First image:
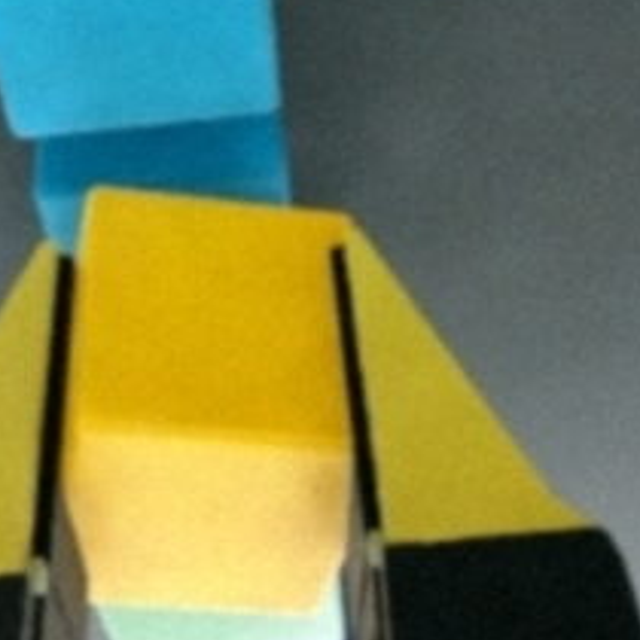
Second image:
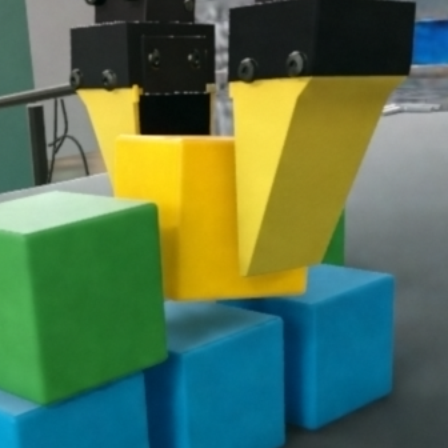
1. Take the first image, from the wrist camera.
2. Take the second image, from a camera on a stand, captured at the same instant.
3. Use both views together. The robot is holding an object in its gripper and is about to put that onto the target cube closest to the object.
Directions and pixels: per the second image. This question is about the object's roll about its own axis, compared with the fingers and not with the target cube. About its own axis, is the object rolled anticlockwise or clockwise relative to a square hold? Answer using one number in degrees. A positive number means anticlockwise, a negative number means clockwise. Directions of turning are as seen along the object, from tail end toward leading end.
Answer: -15.7
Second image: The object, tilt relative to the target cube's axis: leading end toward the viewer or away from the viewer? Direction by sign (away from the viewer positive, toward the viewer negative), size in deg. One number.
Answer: -5.5
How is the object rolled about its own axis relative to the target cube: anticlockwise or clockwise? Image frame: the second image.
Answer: Clockwise
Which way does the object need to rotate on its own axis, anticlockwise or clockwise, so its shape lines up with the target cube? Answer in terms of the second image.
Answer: Anticlockwise
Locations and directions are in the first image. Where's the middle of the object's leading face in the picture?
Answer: (198, 286)
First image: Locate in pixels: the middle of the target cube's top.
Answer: (174, 255)
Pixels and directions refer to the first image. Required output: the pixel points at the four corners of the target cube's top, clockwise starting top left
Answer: (30, 194), (288, 167), (299, 308), (74, 332)
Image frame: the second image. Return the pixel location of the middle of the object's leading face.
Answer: (205, 286)
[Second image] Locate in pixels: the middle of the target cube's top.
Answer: (183, 322)
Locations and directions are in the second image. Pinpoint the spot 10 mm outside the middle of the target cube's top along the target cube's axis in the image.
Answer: (180, 275)
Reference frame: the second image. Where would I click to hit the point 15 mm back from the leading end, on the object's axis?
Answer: (208, 213)
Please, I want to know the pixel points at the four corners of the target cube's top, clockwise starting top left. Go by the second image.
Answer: (82, 327), (184, 294), (286, 316), (181, 355)
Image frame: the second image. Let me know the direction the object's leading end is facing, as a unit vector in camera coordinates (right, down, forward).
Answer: [-0.02, 0.96, 0.29]
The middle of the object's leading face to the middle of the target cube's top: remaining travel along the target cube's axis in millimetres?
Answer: 7 mm
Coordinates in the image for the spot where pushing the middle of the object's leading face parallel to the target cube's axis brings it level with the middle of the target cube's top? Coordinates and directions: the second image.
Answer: (206, 319)
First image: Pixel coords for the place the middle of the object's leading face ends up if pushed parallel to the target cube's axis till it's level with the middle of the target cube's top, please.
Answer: (195, 234)
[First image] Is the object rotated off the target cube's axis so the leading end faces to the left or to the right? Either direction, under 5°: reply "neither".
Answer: neither
